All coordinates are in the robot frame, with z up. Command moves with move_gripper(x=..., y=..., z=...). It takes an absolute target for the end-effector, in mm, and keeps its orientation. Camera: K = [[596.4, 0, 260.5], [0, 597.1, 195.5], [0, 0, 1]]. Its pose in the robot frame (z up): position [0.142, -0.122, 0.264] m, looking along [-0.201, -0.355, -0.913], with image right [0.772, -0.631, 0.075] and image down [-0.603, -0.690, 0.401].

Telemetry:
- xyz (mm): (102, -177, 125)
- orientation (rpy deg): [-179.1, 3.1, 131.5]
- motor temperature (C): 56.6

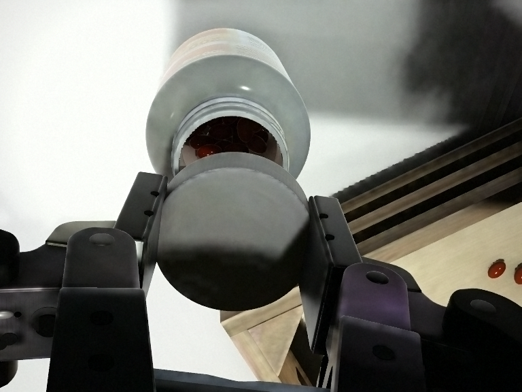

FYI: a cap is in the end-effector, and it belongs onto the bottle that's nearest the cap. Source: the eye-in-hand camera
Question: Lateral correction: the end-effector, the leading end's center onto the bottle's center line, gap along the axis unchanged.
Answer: move_gripper(x=105, y=-173, z=125)

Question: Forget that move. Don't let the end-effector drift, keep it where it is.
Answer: move_gripper(x=102, y=-177, z=125)
